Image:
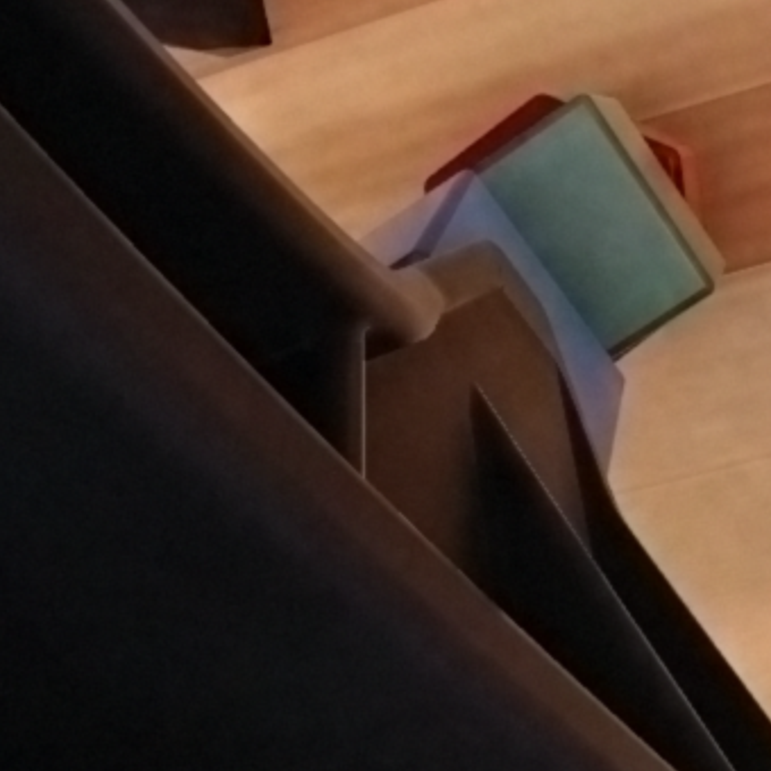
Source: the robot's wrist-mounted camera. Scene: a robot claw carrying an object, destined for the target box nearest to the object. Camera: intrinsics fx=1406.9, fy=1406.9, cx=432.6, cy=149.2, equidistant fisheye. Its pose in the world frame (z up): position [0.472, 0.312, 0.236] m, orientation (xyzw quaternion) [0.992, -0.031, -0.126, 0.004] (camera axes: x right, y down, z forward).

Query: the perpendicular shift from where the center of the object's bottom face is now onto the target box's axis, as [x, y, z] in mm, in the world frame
[9.9, 7.6, 0.0]
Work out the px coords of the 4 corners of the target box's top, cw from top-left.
(388, 223), (584, 87), (719, 290), (517, 420)
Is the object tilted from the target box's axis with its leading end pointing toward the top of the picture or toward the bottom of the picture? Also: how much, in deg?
15° up
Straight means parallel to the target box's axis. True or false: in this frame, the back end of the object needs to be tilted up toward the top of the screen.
True
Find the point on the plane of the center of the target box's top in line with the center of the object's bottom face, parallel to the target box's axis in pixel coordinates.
(474, 322)
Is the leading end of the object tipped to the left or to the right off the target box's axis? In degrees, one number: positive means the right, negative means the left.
-3
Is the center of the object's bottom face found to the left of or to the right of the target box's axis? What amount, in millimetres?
9.4 mm left
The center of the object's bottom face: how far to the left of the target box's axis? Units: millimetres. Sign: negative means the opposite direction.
9.4
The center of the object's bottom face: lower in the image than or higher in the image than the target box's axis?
lower
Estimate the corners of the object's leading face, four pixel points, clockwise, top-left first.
(274, 294), (471, 162), (630, 379), (430, 494)
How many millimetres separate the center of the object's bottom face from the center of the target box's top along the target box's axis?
Can't tell exactly from nearly end-on: about 0 to 18 mm. A look from the side would settle it.
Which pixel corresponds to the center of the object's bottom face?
(449, 337)
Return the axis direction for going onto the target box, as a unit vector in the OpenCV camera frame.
[0.25, -0.02, 0.97]
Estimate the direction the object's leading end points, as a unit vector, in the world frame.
[-0.03, 0.26, -0.97]
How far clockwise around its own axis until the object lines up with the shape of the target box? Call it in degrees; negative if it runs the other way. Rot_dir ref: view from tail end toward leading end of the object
-1
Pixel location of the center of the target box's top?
(551, 256)
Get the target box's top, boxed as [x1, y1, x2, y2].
[388, 87, 719, 420]
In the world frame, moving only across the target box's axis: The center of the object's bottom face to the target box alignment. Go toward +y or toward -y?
+y
